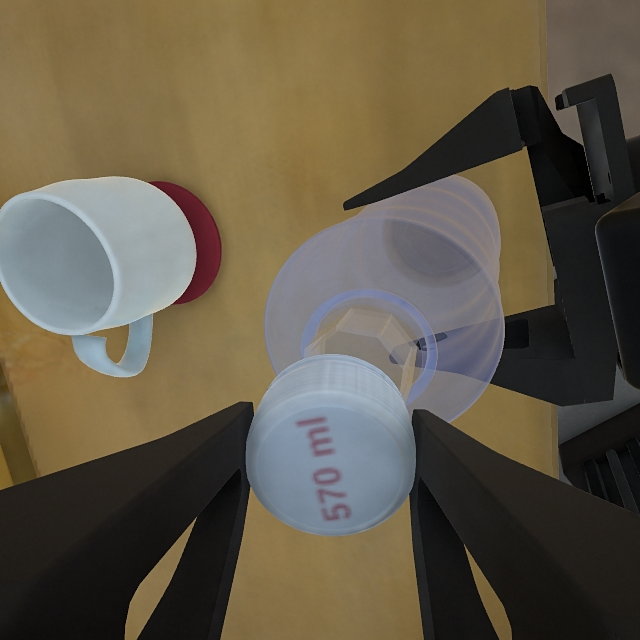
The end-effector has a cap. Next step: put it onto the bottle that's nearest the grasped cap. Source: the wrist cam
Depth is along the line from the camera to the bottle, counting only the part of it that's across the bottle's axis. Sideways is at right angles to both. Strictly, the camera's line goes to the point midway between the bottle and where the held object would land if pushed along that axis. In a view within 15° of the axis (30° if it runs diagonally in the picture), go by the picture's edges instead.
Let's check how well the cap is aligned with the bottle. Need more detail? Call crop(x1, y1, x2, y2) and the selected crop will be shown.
crop(160, 270, 420, 530)
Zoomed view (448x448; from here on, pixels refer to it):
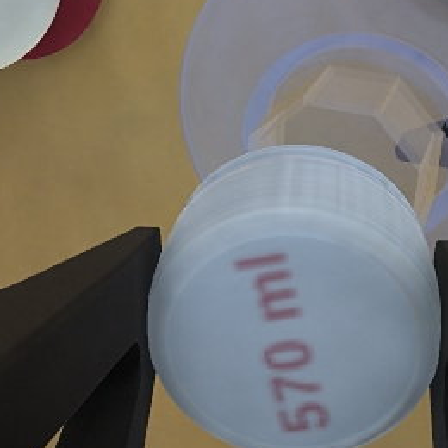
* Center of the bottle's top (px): [332, 187]
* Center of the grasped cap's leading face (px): [298, 257]
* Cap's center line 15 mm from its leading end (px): [293, 327]
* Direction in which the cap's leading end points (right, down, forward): [0.06, -0.35, 0.94]
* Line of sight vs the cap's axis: 31°
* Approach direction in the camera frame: [0.28, -0.30, 0.91]
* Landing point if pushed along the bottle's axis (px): [327, 206]
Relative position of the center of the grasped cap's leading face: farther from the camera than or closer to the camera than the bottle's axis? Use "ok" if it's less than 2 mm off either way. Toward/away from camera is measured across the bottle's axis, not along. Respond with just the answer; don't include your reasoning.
Farther
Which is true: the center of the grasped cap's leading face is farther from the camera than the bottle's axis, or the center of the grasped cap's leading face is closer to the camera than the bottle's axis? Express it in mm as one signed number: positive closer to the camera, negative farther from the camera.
-3
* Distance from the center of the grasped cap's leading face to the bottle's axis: 3 mm
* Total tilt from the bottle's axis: 13°
